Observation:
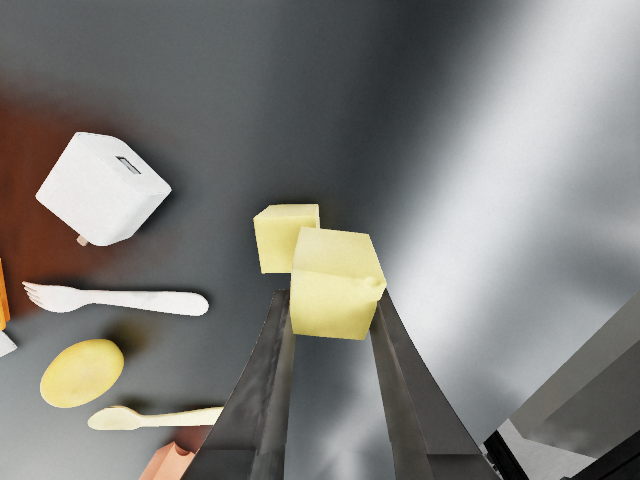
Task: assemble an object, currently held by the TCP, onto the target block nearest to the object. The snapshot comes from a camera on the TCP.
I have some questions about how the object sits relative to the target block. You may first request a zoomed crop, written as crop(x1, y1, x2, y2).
crop(200, 110, 440, 350)
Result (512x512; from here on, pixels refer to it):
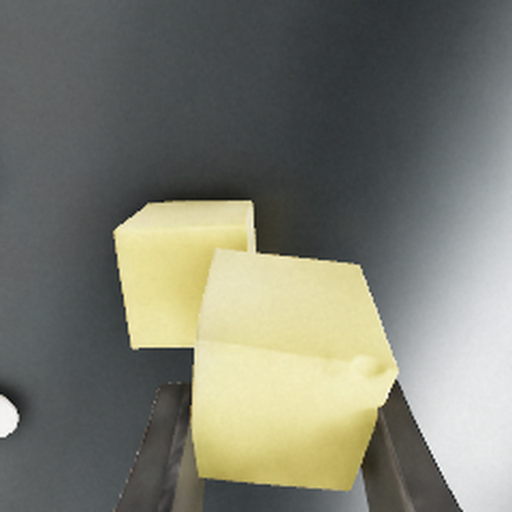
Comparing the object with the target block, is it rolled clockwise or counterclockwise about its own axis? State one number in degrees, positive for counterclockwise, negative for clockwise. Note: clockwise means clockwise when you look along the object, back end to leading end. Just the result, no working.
-9
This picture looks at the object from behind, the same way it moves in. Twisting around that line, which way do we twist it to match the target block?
Counterclockwise.
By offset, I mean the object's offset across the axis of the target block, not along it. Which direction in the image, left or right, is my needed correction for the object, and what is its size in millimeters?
Left, 24 mm
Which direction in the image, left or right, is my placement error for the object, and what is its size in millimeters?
Right, 24 mm
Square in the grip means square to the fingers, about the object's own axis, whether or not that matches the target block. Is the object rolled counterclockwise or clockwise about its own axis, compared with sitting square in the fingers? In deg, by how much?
clockwise, 10°
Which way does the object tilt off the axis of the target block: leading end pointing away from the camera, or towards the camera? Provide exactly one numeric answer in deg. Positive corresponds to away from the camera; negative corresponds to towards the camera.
-12
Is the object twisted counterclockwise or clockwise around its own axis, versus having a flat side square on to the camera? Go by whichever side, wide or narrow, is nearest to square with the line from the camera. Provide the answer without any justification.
clockwise
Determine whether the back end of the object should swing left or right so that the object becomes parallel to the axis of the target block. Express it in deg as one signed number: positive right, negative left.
-4
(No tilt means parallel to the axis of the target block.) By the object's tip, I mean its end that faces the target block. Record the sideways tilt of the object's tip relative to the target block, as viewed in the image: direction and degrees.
Left, 4°
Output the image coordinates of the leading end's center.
(278, 316)
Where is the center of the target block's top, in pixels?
(185, 290)
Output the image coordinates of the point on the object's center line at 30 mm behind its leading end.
(281, 410)
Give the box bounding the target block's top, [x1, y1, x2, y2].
[112, 225, 252, 349]
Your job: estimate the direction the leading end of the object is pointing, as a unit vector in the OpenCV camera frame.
[0.02, -0.52, 0.86]
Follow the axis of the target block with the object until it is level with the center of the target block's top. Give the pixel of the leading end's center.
(277, 304)
